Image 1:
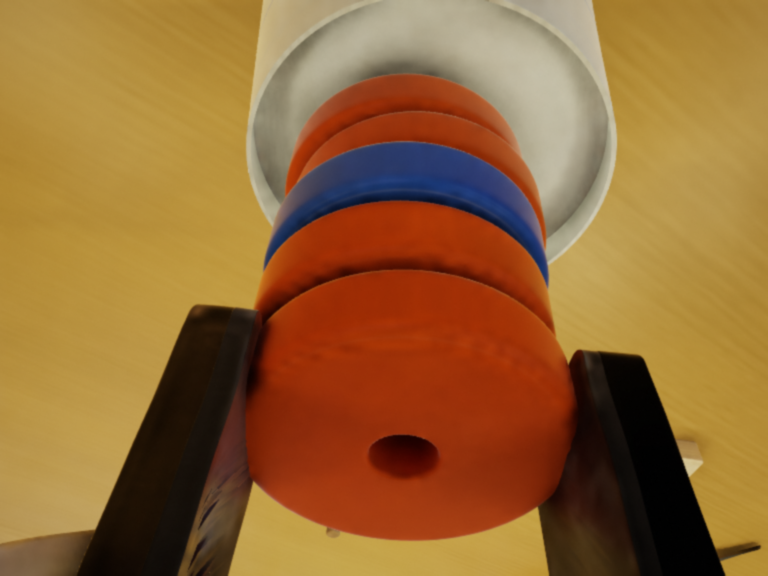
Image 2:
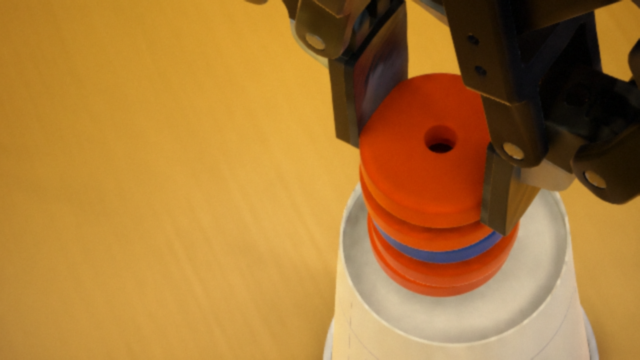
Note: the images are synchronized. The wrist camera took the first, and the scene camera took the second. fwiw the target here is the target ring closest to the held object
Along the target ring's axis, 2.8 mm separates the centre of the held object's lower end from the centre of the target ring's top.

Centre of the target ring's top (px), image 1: [400, 368]
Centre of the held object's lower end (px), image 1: [405, 386]
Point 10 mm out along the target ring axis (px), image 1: [398, 440]
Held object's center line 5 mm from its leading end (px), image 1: [404, 421]
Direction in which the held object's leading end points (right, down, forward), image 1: [0.05, -0.65, 0.76]
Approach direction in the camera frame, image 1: [0.04, -0.71, 0.71]
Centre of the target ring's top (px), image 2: [437, 164]
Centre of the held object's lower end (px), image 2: [440, 159]
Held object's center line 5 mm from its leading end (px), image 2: [440, 149]
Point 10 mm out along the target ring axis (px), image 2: [436, 146]
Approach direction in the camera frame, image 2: [0.10, 0.42, 0.90]
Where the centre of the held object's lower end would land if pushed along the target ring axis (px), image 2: [440, 165]
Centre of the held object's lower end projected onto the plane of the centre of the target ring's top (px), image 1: [405, 367]
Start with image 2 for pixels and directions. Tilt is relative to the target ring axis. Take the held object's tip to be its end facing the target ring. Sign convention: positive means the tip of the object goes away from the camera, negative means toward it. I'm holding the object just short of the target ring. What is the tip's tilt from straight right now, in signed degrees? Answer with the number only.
-4
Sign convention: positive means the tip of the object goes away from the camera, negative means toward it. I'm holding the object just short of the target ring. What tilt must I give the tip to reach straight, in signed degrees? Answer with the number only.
4
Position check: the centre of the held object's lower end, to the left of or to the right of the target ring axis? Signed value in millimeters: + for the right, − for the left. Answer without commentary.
1
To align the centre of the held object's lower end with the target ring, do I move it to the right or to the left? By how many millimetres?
Left, 1 mm
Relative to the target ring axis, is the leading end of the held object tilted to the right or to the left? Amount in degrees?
Left, 2°
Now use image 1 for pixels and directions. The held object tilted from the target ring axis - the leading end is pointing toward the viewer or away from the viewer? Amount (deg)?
Away, 4°
